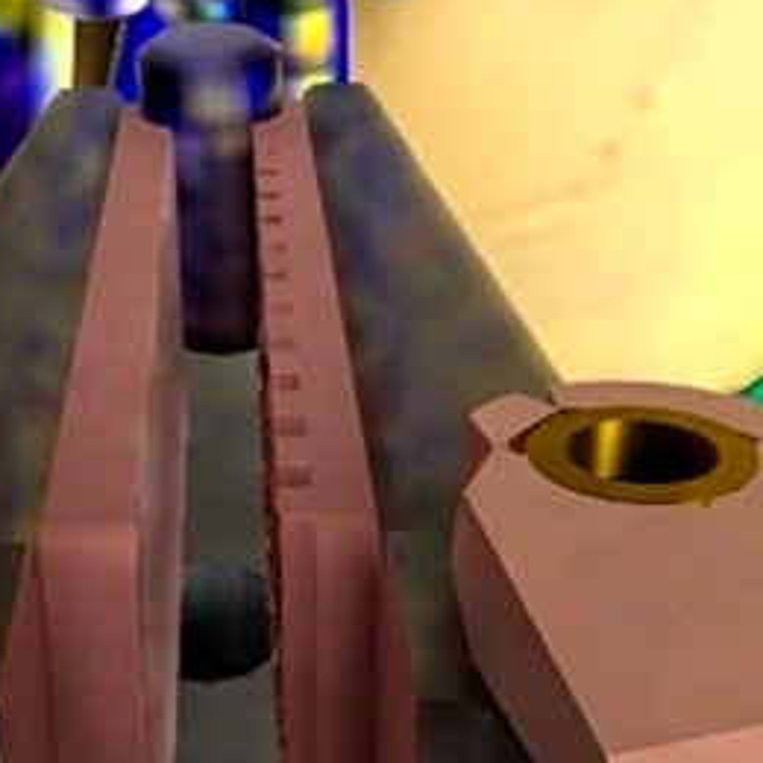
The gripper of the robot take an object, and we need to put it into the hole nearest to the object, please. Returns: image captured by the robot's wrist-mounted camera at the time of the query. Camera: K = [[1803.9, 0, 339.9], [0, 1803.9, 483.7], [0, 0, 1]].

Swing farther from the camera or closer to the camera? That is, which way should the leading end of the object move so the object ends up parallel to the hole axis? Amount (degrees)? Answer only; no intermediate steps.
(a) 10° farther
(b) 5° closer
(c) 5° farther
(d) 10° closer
a

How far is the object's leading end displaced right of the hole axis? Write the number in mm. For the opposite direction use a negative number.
2

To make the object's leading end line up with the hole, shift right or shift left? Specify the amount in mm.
left, 2 mm

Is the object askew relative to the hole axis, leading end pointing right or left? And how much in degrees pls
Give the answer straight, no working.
right, 1°

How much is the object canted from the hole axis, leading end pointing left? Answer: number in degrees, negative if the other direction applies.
-1

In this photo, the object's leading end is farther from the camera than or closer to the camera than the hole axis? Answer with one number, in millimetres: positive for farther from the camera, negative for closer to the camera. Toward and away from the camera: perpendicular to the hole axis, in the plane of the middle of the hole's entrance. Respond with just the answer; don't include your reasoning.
-2

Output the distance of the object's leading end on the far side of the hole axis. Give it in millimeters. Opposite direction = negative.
-2
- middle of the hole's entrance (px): [207, 620]
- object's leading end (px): [223, 330]
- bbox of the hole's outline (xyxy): [124, 562, 290, 681]
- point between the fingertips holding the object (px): [218, 265]
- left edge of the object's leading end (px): [154, 334]
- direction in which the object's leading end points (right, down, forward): [0.01, 0.85, 0.53]
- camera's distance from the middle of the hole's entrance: 13.1 cm
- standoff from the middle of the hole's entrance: 27 mm
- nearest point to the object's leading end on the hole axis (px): [190, 316]
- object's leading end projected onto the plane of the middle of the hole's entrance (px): [235, 634]
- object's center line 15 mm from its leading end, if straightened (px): [214, 117]
